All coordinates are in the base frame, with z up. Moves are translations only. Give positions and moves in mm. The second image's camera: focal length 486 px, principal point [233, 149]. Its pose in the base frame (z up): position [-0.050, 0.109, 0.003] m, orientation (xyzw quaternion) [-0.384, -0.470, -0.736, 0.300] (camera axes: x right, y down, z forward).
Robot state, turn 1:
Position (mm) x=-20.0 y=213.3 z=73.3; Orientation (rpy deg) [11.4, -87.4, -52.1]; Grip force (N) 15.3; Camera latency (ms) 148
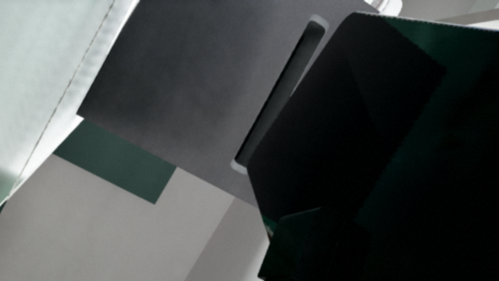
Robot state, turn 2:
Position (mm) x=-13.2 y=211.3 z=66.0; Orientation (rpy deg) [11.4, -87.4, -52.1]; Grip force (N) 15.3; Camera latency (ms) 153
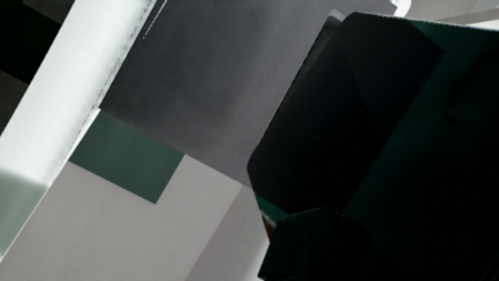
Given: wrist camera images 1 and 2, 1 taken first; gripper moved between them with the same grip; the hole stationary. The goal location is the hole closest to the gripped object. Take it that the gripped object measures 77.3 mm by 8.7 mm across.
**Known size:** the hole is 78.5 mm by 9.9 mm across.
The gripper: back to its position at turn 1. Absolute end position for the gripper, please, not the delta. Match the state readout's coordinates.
x=-20.0 y=213.3 z=73.3
